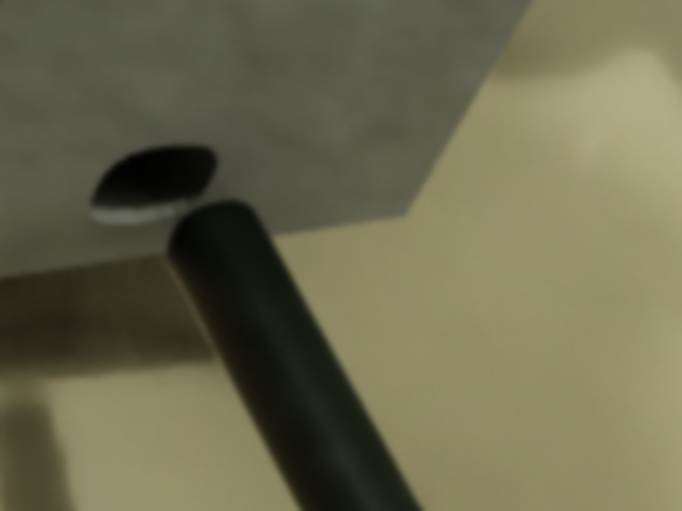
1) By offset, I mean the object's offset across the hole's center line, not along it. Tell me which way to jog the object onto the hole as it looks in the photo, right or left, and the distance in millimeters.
Left, 2.7 millimeters
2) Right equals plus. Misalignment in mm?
2.7 mm
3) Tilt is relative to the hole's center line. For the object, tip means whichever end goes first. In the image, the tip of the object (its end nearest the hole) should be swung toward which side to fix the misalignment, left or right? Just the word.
right
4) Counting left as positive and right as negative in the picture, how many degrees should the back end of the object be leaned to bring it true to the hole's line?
6°
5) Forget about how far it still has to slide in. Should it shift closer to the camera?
Yes
